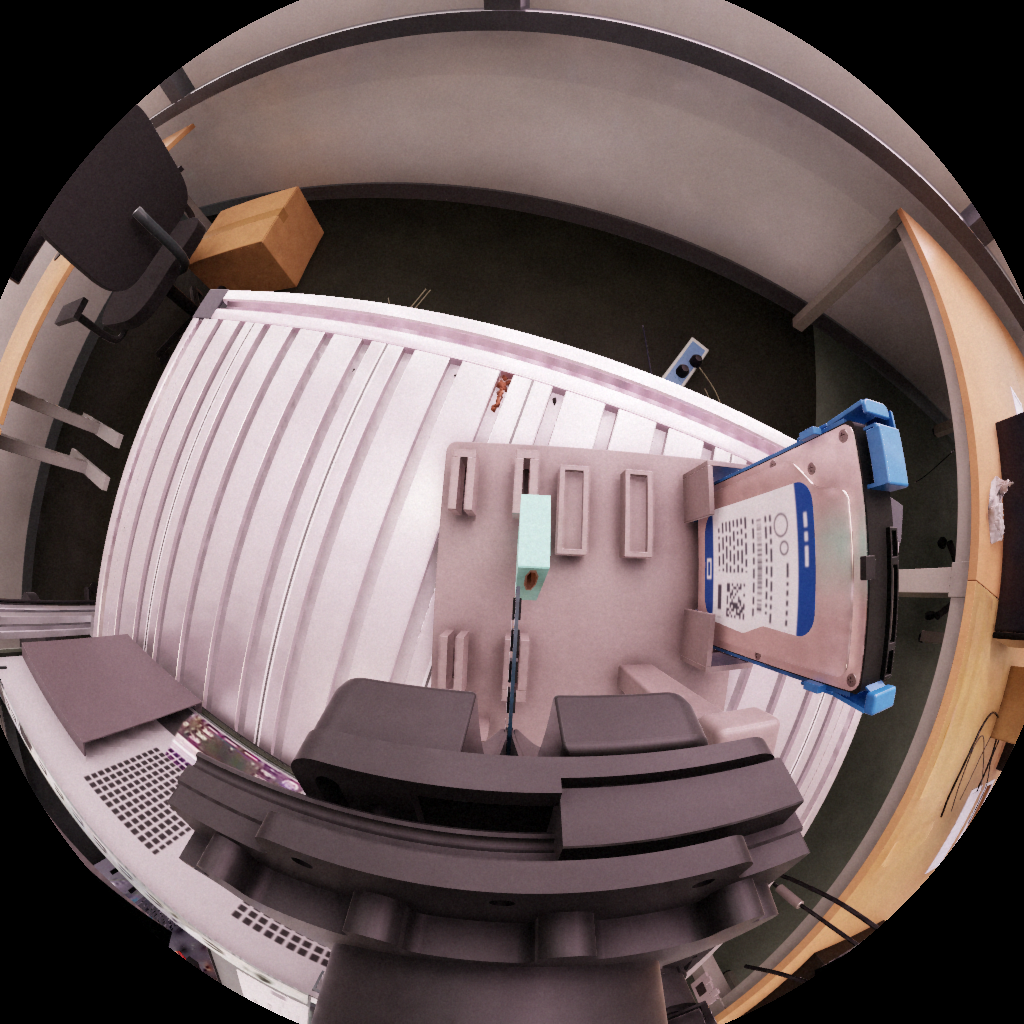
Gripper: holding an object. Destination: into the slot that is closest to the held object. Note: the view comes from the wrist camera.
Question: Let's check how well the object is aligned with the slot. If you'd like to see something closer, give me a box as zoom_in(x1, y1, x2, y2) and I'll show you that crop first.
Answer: zoom_in(370, 480, 690, 800)
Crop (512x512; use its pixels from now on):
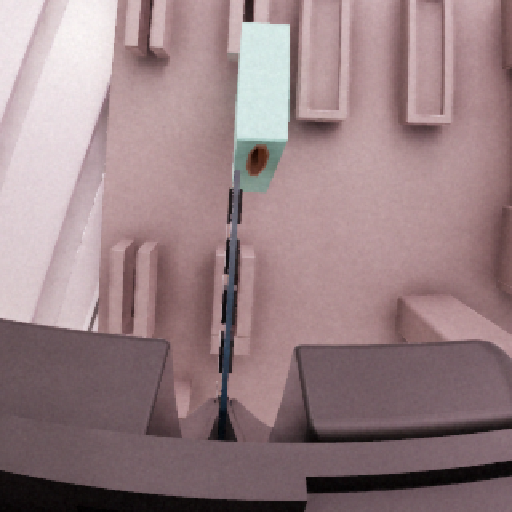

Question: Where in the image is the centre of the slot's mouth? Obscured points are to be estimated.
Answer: (256, 162)

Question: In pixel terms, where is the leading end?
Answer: (236, 173)

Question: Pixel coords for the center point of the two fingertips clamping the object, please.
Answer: (221, 410)

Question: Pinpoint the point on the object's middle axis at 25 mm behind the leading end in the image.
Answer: (231, 266)

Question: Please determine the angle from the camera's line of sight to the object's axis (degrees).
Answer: 86.6

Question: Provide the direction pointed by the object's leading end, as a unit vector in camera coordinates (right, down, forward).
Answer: [0.06, -0.97, 0.26]

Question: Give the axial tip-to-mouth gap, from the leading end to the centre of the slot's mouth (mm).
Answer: 3.2

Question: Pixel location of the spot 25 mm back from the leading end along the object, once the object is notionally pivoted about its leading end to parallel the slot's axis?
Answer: (231, 267)

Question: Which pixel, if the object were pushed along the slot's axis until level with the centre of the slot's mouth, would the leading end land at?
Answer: (237, 161)

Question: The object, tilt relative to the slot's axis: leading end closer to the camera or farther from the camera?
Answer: Closer

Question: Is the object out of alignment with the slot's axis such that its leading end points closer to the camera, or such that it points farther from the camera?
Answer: Closer

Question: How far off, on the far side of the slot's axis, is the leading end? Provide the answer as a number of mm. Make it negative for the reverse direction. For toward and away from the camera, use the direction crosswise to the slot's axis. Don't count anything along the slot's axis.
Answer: 0.6

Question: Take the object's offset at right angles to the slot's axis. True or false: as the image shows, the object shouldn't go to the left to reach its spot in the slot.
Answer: True

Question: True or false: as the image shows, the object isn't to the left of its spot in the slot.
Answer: False
